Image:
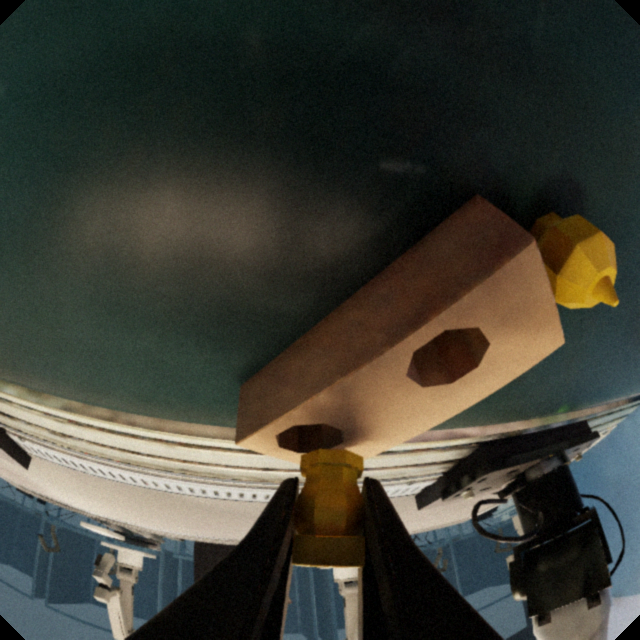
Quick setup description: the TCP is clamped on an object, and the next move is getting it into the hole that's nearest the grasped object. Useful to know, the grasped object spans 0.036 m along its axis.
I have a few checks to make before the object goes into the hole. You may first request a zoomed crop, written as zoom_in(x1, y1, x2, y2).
zoom_in(220, 380, 470, 630)
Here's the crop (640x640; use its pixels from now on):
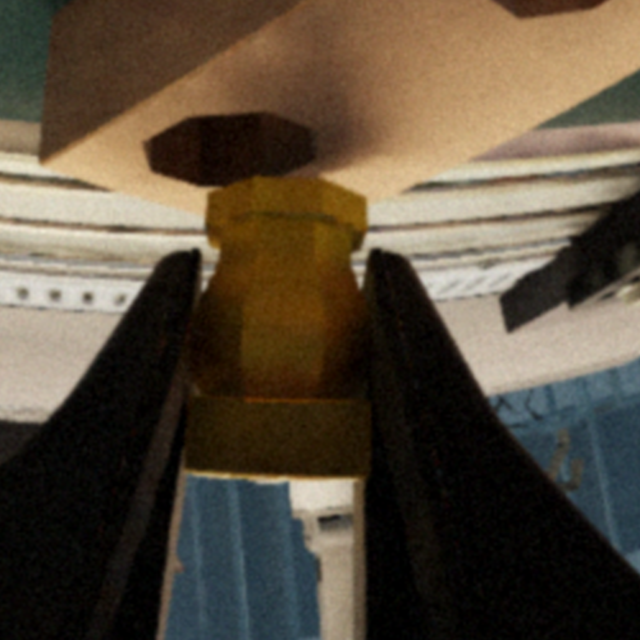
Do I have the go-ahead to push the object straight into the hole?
No. Swing the object's back end 7 degrees right, pivoting on its leading end. Move the object 6.5 mm left and 3.5 mm towards the camera. Then slide it straight in.
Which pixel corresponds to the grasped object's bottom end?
x=286, y=205
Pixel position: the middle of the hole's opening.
x=231, y=153
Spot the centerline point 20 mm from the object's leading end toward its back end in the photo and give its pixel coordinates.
x=281, y=353
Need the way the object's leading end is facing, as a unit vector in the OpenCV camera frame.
[0.05, -0.67, 0.74]
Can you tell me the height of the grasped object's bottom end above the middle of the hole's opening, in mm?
6.8
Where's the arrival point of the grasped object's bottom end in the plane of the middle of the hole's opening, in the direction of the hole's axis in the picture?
x=281, y=160
